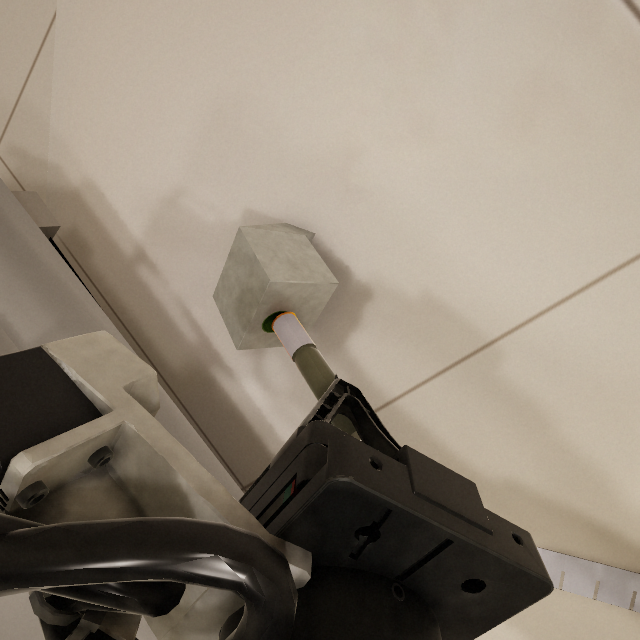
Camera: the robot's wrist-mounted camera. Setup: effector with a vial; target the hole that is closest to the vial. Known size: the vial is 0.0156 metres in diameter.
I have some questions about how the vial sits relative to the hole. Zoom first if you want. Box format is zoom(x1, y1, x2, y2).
zoom(220, 250, 380, 410)
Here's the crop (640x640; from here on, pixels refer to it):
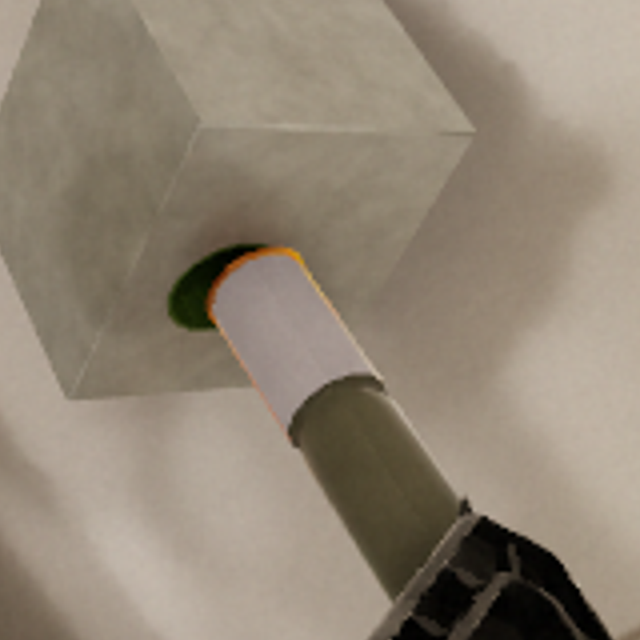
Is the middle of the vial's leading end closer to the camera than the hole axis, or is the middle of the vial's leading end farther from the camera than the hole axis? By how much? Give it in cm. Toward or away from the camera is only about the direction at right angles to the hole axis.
Closer, 0.2 cm
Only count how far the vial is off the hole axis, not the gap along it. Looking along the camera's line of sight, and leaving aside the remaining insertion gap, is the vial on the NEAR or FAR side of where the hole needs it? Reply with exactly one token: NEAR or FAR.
NEAR
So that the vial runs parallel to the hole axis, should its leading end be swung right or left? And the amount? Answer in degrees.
Right, 3 deg
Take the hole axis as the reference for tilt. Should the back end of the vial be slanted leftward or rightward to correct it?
It should be slanted leftward.
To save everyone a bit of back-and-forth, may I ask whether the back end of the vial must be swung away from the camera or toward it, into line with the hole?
Away
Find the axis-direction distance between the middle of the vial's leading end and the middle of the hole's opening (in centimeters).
0.4 cm
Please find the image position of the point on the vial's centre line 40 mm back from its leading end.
[387, 490]
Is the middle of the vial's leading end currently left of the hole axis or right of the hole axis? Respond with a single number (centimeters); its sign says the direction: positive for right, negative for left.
+0.4
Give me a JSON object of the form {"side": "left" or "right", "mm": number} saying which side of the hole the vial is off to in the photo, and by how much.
{"side": "right", "mm": 4}
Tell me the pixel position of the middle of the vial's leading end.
[256, 288]
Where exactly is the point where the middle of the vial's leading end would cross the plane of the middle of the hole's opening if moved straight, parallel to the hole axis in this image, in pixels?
[245, 269]
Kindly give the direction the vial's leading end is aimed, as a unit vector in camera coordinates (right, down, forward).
[-0.48, -0.65, 0.59]
